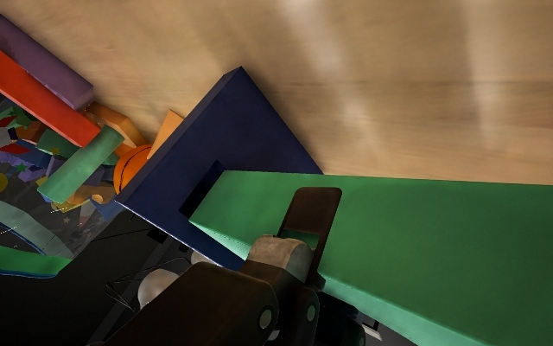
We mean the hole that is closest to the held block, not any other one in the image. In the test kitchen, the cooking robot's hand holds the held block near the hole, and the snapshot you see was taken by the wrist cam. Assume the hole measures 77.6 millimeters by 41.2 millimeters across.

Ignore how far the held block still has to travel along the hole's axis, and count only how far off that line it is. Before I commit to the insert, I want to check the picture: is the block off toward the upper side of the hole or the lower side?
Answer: It's off toward the lower side in the picture.

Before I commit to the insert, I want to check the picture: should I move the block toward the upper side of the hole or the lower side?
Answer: Move it toward the upper side in the picture.

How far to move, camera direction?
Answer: 2 mm toward the camera.

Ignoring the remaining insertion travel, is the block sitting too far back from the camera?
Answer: Yes.
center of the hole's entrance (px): [237, 216]
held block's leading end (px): [244, 225]
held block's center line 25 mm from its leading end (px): [267, 232]
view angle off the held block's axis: 37°
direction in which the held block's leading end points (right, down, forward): [-0.67, -0.02, 0.74]
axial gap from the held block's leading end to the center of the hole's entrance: 8 mm
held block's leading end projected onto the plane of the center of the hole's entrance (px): [238, 223]
